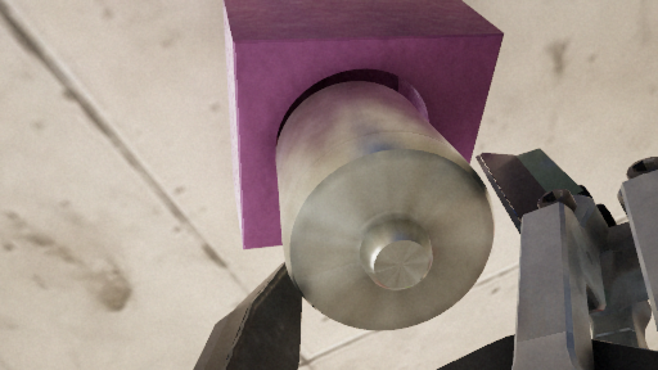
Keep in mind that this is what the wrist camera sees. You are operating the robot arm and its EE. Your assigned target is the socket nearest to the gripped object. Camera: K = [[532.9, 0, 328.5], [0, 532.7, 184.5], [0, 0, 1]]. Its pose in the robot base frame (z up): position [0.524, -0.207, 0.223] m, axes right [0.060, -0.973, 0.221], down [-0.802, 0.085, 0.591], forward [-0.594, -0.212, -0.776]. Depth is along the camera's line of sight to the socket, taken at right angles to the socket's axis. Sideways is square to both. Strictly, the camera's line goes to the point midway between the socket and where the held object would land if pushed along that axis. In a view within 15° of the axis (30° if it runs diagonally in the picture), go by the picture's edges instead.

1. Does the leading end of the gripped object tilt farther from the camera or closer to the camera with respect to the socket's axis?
farther
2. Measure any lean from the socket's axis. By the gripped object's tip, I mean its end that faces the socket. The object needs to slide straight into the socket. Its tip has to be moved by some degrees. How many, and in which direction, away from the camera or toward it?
15.0 degrees, toward the camera.
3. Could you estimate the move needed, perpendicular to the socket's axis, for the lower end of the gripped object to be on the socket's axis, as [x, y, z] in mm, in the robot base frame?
[0.8, -2.7, 0.0]
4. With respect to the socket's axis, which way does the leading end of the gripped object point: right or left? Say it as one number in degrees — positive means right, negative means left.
0.2
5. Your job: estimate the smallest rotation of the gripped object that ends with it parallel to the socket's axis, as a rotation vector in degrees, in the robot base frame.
[7, -13, 0]
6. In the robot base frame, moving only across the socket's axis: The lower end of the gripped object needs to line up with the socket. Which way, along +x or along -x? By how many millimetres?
0.8 mm +x
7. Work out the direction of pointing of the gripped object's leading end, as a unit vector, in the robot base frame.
[-0.23, -0.12, -0.97]
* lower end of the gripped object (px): [353, 157]
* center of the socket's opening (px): [354, 142]
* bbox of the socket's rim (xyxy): [275, 69, 428, 204]
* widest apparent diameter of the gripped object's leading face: 156 px
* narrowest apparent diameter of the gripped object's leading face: 143 px
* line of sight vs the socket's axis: 36.0 degrees
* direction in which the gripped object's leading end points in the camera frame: [-0.11, -0.40, 0.91]
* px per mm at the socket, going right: 2.5
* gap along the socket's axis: 9.7 mm
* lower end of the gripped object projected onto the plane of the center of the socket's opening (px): [347, 144]
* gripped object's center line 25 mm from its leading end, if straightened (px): [372, 197]
